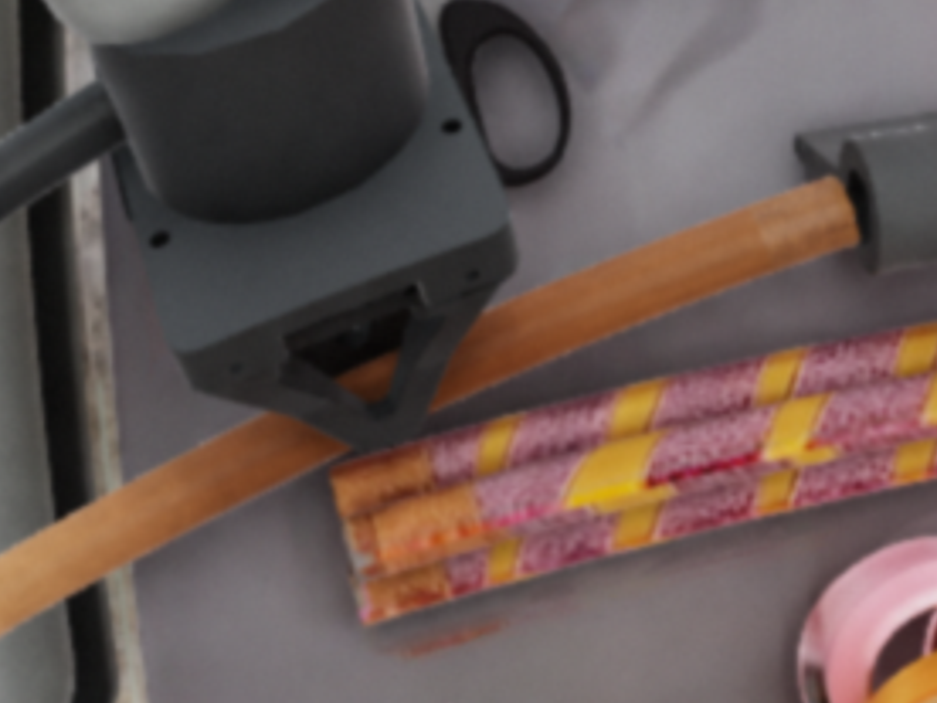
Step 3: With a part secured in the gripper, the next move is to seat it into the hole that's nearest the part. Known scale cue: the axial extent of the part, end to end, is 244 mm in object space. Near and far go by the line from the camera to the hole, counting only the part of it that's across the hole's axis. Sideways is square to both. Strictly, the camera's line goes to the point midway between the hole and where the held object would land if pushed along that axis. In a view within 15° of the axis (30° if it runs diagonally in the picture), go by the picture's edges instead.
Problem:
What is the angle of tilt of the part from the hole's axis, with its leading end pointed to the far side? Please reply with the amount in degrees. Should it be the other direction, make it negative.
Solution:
-1
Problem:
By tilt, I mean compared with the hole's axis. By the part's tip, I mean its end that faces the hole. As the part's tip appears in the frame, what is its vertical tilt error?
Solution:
Tip tilted up
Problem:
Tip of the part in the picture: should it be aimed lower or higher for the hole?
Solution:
lower
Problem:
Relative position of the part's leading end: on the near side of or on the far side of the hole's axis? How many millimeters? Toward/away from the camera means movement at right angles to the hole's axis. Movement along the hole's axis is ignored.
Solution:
Can't tell exactly from this view: probably between 8.0 mm to the near side and 7.0 mm to the far side. A closer look or another angle would help.
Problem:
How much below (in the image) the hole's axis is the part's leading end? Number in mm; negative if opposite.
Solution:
-0.1
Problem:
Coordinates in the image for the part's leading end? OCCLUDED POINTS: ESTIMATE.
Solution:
[846, 208]
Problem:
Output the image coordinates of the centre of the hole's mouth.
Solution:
[858, 206]
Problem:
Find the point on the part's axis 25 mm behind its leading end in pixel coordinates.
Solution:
[748, 243]
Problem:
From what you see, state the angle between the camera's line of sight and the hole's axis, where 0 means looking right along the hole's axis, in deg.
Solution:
76
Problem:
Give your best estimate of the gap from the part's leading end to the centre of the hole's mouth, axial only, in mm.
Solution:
4.2
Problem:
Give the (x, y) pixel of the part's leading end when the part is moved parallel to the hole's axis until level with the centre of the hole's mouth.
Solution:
[864, 205]
